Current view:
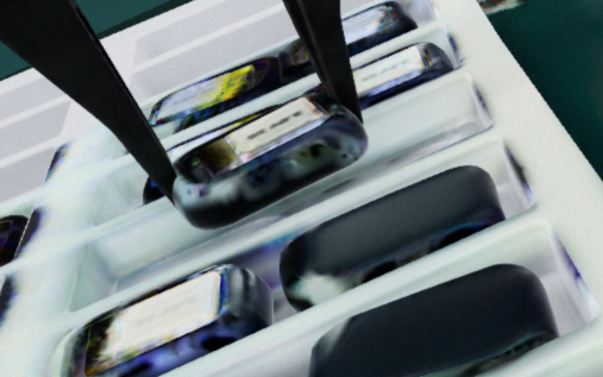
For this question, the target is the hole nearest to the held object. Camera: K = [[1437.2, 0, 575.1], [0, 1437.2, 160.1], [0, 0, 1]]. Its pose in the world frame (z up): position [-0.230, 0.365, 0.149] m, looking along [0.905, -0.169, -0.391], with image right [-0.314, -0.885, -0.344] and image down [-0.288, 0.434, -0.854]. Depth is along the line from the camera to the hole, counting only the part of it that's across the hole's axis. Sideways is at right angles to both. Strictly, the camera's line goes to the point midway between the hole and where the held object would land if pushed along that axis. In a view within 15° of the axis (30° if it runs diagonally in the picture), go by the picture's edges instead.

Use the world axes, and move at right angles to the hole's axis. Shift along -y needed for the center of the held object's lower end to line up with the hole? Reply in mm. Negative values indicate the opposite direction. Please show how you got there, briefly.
Move right ≈ 0.4 mm, along [0.02, -1.00, 0.00]
Move to the far side ≈ 3.7 mm, along [1.00, 0.02, 0.00]
y: 0.4 × -1.0 + 3.7 × 0.02 = -0.3 mm
Final answer: 0.3
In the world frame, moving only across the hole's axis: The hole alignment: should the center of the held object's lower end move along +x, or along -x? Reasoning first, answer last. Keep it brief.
Move right ≈ 0.4 mm, along [0.02, -1.00, 0.00]
Move to the far side ≈ 3.7 mm, along [1.00, 0.02, 0.00]
x: 0.4 × 0.02 + 3.7 × 1.0 = 3.7 mm
Final answer: +x
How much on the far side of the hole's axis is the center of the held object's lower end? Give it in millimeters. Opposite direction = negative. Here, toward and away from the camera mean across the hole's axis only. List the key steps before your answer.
Bottom at (275, 179), hole at (280, 185)
Gap along the axis ≈ 3.3 mm
Pushed straight in, it lands at (281, 190)
Its miss has a component of 4.6 px to the near side
Scale that way ≈ 1.24 px/mm
Offset = 4.6 / 1.24 = 3.7 mm
Final answer: -3.7
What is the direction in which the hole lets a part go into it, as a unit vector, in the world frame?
[0.00, 0.00, -1.00]
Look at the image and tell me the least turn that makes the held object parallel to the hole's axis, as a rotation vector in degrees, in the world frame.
[0, -1, 0]
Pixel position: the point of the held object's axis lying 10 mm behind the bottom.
(259, 147)
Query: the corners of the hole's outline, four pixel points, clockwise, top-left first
(81, 241), (465, 72), (497, 124), (66, 316)
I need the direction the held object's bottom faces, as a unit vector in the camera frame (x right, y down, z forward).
[0.34, 0.86, 0.38]
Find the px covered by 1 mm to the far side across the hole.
1.2
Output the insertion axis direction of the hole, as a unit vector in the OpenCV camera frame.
[0.34, 0.85, 0.39]
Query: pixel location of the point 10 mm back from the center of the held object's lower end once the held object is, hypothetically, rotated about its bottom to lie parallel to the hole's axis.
(259, 147)
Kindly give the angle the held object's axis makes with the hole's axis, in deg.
1
